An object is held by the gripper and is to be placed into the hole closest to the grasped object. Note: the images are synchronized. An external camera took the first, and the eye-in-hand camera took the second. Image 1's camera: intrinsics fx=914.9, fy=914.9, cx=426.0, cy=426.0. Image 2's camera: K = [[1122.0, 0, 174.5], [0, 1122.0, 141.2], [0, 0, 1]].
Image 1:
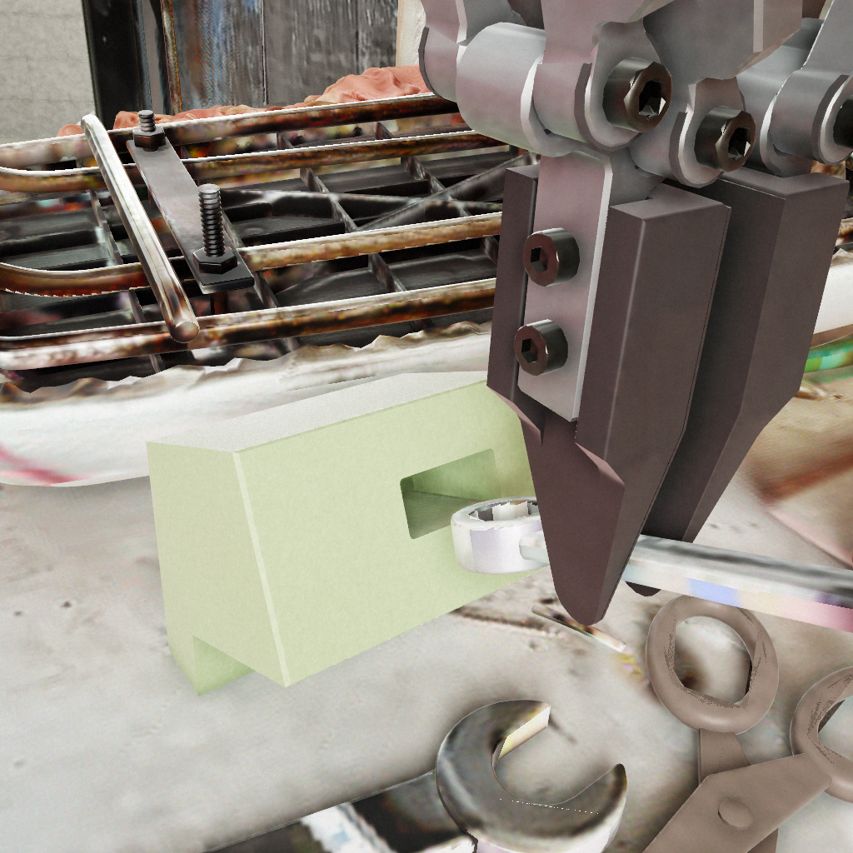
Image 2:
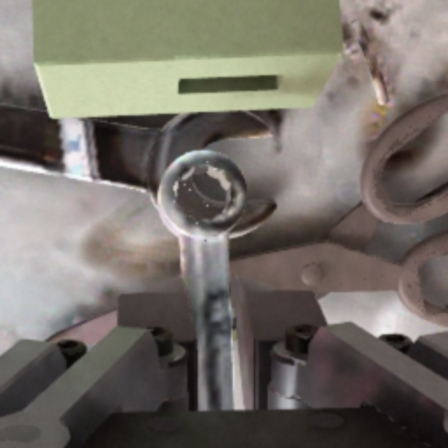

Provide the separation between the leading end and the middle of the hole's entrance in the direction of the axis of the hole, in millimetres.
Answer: 13.9 mm
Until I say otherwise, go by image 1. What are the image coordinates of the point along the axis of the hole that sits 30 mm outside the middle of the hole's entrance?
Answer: x=572, y=509
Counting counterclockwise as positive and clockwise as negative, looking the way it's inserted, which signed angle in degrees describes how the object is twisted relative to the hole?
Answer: -3°
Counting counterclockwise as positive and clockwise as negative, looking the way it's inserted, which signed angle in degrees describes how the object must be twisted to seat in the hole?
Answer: 3°
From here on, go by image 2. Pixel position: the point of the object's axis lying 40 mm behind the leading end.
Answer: x=212, y=349
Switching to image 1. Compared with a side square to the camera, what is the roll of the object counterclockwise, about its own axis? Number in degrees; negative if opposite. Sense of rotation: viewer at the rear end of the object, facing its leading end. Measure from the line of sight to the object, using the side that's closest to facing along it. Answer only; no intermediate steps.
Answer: 23
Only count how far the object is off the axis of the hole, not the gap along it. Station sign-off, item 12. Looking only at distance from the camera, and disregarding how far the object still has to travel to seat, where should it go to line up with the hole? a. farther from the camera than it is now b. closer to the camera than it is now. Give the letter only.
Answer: a
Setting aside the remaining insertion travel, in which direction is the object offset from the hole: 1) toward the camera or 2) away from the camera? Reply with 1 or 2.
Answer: 1
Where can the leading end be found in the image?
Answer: x=474, y=526
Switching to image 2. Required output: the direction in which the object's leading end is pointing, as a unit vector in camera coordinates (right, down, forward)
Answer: [-0.05, -0.97, 0.24]
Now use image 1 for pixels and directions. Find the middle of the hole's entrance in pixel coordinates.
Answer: x=453, y=492
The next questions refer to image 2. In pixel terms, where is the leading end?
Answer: x=200, y=153
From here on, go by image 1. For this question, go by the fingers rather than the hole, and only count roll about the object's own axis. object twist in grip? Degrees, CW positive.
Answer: +3°
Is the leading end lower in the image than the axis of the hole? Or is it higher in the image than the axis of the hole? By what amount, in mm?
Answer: Lower, 5.1 mm
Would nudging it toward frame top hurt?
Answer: No
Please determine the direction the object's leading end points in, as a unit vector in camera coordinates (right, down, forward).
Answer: [-0.58, -0.03, 0.81]
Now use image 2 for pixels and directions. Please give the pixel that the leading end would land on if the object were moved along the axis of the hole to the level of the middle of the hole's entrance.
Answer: x=196, y=89
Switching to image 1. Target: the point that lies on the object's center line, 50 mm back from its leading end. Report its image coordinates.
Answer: x=736, y=574
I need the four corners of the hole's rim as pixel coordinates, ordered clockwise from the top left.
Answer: x=398, y=479, x=492, y=447, x=503, y=504, x=410, y=540
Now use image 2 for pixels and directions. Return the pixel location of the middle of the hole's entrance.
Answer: x=229, y=84
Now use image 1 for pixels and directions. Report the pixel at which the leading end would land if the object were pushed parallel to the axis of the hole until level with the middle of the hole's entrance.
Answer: x=425, y=516
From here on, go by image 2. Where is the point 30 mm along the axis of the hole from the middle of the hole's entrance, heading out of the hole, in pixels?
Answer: x=239, y=227
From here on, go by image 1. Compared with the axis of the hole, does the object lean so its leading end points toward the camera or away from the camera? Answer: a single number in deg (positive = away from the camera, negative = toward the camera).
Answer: 0
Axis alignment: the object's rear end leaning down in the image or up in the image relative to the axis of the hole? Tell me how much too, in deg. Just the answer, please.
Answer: 0°
